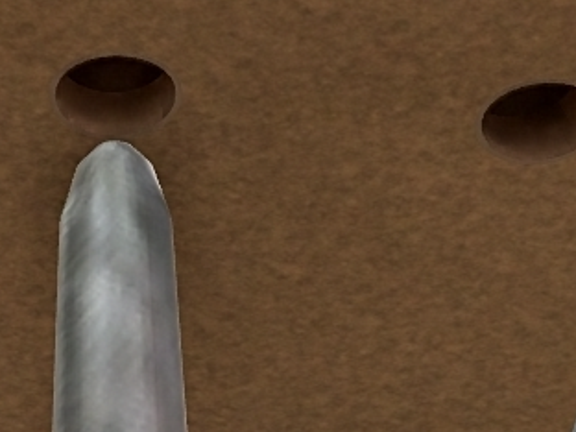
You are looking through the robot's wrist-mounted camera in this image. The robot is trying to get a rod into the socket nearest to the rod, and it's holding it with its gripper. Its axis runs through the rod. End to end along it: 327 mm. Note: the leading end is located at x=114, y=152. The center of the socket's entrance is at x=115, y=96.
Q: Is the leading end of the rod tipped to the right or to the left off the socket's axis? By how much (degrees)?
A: 0°

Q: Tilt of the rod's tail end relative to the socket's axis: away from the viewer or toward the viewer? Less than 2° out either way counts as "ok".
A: Away

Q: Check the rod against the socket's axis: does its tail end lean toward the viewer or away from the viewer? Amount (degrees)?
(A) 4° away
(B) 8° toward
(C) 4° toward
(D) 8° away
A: D
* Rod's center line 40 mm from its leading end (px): x=121, y=387
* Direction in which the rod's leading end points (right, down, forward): [0.00, -0.65, 0.76]

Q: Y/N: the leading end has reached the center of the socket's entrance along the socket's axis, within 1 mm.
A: No
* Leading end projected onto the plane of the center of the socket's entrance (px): x=113, y=99
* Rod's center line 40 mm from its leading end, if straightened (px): x=119, y=354
